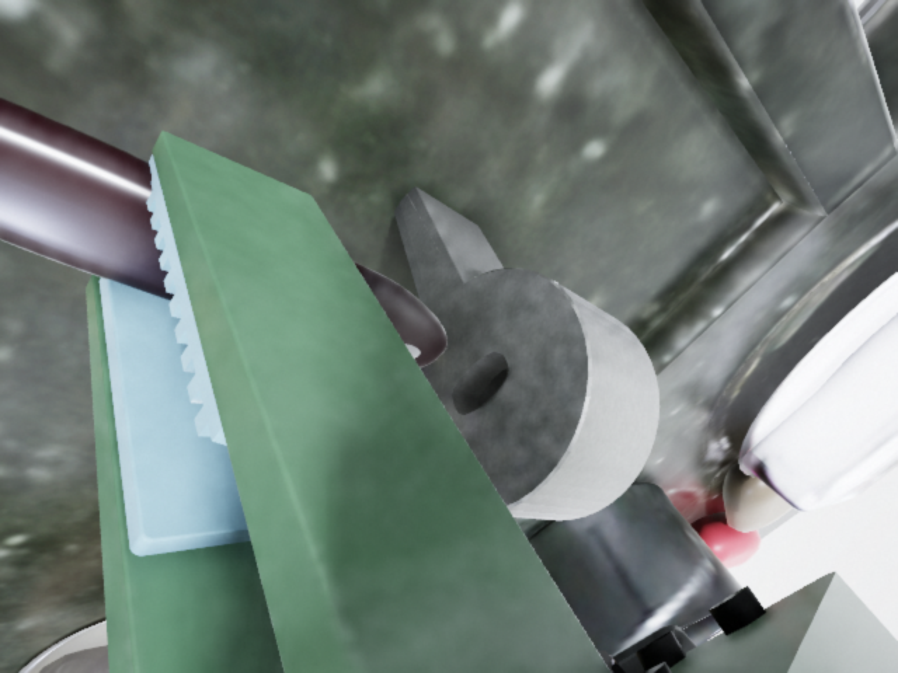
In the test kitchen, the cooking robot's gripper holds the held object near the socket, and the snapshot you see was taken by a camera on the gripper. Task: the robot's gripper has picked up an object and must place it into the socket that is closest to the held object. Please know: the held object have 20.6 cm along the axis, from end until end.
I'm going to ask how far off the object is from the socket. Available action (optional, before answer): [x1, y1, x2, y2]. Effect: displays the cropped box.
[350, 210, 610, 470]
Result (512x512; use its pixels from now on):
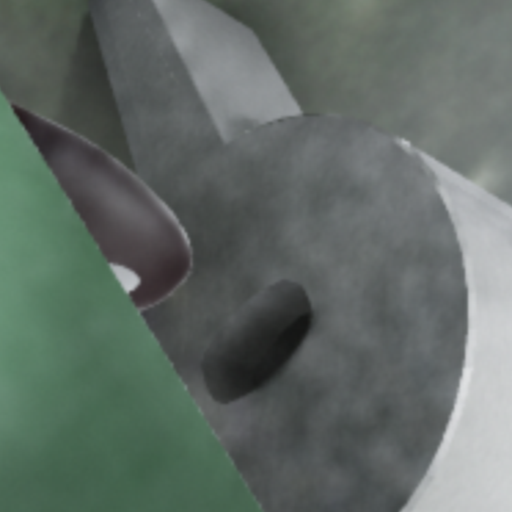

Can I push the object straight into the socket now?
Not yet. Swing the object's rear end 2° toward the bottom of the picture and 5° to the near side, pivoting on its leading end. Move the object 4.0 mm toward the bottom of the picture and 4.6 mm to the far side. Then push it straight in.

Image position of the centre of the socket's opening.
(254, 341)

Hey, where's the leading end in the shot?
(173, 277)

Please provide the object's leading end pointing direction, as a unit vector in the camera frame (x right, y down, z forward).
[0.74, 0.32, 0.59]

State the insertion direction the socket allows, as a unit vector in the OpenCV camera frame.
[0.70, 0.28, 0.66]

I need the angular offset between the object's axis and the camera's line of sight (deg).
54°

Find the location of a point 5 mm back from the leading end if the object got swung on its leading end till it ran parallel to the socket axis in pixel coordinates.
(139, 264)

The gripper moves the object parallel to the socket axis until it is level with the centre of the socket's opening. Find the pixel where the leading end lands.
(291, 319)
